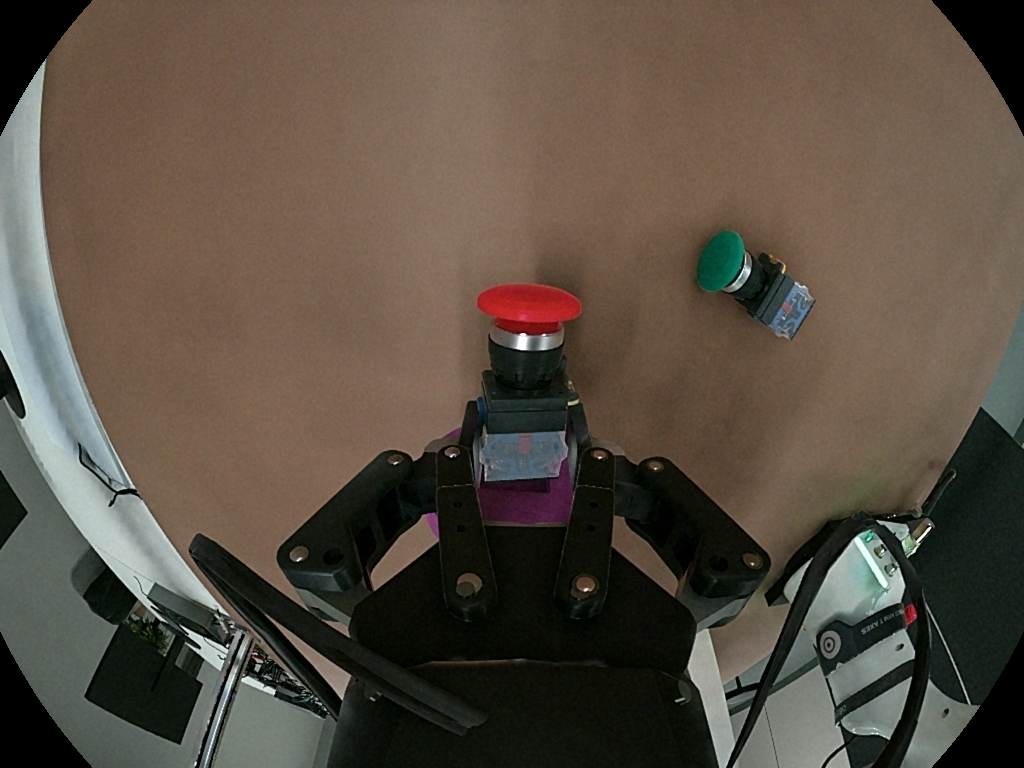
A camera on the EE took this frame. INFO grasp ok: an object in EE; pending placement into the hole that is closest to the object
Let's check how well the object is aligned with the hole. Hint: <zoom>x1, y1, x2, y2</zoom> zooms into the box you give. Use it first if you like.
<zoom>340, 180, 840, 680</zoom>
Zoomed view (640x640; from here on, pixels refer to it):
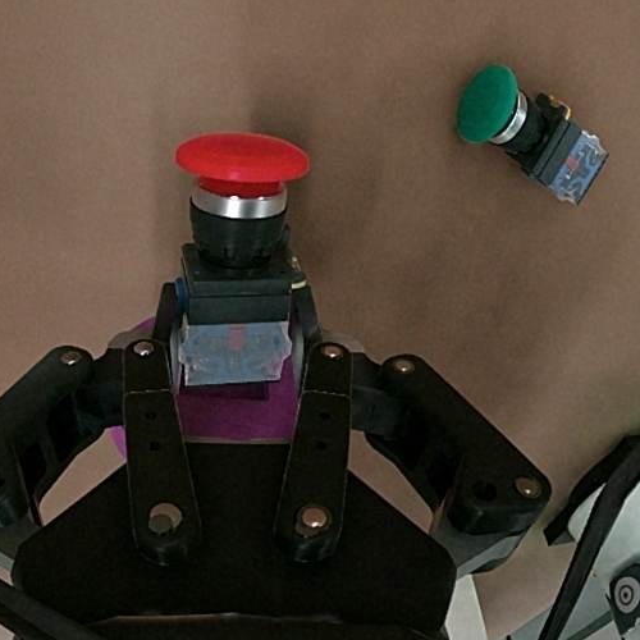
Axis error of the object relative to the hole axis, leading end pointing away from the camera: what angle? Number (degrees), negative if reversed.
-4
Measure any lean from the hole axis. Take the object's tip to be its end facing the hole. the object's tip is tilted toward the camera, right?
yes
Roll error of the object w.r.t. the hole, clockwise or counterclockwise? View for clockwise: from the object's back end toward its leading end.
counterclockwise
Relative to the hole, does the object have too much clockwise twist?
No.
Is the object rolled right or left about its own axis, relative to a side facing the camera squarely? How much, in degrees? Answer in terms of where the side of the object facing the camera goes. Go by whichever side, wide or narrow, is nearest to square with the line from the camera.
right, 13°
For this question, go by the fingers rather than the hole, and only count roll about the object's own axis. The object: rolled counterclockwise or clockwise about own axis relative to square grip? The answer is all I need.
counterclockwise
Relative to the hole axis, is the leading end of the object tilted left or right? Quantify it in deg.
0°
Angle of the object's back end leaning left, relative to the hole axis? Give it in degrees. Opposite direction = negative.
0
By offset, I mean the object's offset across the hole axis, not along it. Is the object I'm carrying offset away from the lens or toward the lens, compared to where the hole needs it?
It's offset toward the lens.
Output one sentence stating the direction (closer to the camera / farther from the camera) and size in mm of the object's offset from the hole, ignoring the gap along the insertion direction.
The object is 26.5 mm closer to the camera.
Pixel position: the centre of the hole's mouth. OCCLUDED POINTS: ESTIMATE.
(223, 373)
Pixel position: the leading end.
(225, 363)
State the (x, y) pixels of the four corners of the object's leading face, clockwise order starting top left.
(177, 342), (260, 338), (278, 385), (185, 391)
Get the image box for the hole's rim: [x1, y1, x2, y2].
[175, 347, 269, 401]
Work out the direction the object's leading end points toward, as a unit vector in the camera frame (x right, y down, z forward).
[-0.06, 0.89, 0.44]
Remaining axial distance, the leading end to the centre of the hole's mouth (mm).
30.0 mm
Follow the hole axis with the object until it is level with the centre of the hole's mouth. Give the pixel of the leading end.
(220, 418)
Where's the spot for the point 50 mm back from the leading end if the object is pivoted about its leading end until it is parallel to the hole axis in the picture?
(236, 240)
